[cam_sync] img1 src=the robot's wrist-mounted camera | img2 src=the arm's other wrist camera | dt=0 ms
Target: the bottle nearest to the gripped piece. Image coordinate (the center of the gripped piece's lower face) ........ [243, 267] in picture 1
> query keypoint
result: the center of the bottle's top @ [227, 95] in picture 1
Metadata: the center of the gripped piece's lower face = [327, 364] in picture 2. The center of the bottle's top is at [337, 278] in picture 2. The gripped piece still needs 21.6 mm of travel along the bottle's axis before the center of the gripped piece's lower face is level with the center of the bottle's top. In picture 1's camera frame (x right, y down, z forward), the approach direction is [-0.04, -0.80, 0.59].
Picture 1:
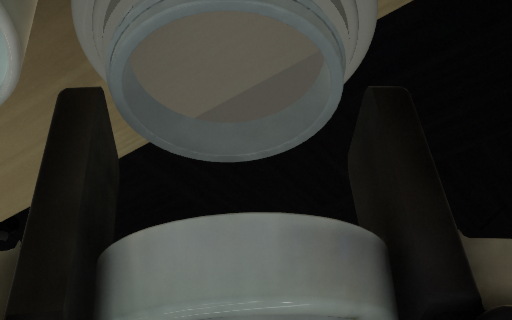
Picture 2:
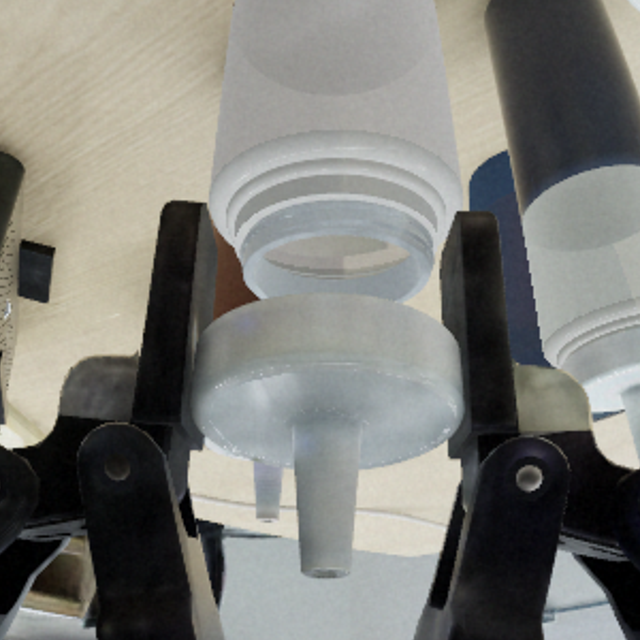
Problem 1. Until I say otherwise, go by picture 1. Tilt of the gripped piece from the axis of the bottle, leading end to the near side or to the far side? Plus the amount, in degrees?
Near side, 8°

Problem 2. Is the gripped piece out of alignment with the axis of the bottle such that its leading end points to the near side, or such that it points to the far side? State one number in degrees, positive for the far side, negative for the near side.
-8

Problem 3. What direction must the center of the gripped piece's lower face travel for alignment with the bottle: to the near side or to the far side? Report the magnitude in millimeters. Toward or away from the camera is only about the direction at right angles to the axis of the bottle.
Near side, 12 mm

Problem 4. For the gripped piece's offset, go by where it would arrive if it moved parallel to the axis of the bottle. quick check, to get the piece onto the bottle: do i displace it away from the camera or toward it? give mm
toward the camera, 12 mm

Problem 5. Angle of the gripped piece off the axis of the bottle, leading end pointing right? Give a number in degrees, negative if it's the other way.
-1

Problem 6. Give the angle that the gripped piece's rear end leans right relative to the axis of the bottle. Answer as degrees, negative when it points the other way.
1
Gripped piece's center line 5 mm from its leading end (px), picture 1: [245, 302]
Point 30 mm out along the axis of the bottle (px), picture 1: [230, 288]
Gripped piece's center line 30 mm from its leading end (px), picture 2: [326, 550]
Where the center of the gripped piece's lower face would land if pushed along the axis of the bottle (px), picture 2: [326, 244]
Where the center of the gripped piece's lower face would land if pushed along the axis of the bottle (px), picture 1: [240, 146]

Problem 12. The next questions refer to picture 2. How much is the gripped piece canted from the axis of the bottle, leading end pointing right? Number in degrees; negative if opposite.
1
